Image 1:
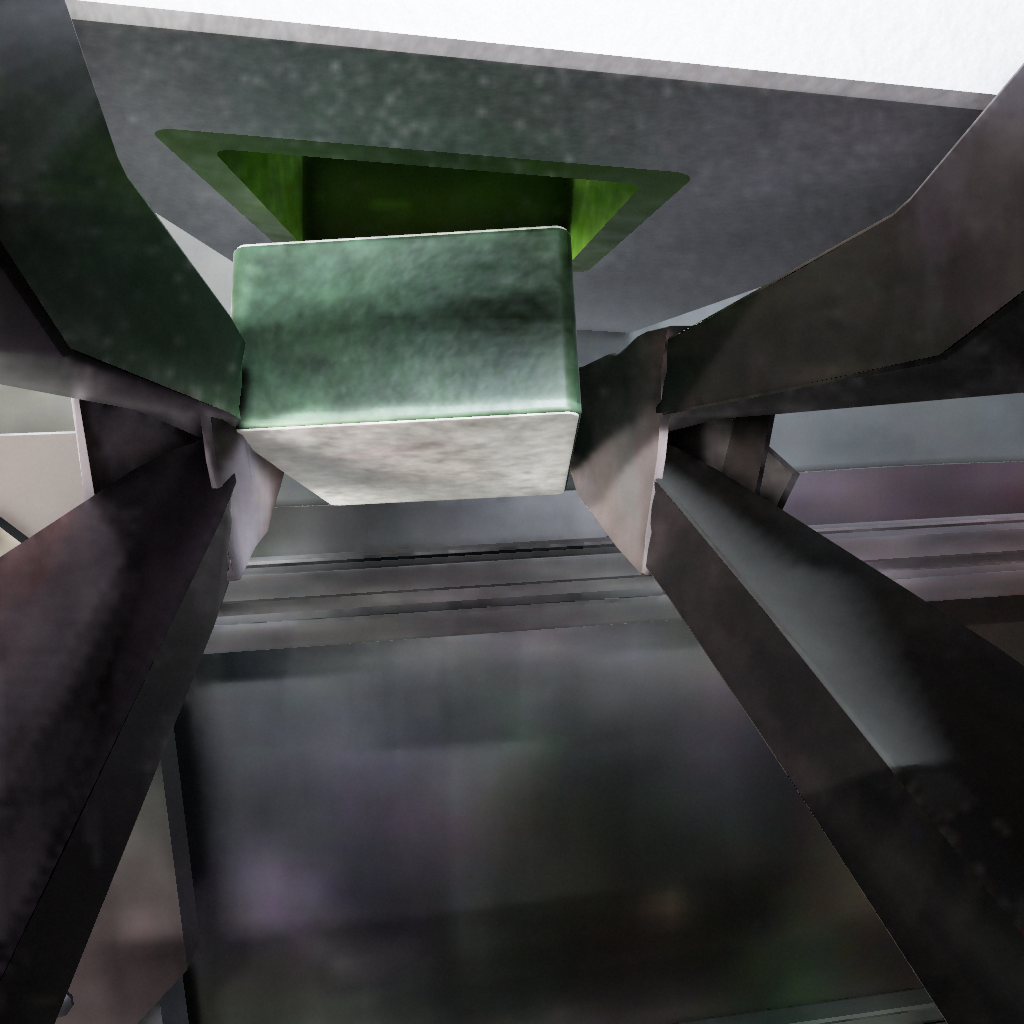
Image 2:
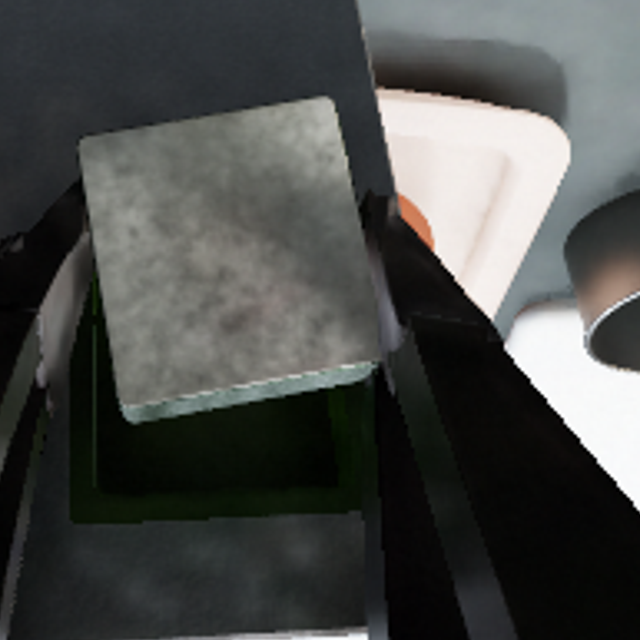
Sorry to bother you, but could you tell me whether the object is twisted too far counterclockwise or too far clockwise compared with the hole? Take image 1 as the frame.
Counterclockwise
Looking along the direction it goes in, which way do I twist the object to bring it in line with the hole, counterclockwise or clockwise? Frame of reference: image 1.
Twist it 7° clockwise.
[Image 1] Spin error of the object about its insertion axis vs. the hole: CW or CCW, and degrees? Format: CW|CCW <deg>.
CCW 7
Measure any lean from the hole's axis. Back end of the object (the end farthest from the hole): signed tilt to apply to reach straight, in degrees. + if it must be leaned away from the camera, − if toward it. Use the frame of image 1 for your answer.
21°
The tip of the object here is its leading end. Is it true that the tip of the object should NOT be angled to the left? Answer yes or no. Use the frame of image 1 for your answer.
yes
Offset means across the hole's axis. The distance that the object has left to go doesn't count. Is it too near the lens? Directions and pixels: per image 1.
No
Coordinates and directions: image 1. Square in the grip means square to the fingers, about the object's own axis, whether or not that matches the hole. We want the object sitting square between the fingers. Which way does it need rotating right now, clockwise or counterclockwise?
It needs rotating clockwise, by 14°.
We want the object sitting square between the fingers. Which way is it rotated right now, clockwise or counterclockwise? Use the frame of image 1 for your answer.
Right now it's rotated counterclockwise, by 14°.
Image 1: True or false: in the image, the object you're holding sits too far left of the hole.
True
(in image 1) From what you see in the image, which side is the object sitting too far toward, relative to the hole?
The left
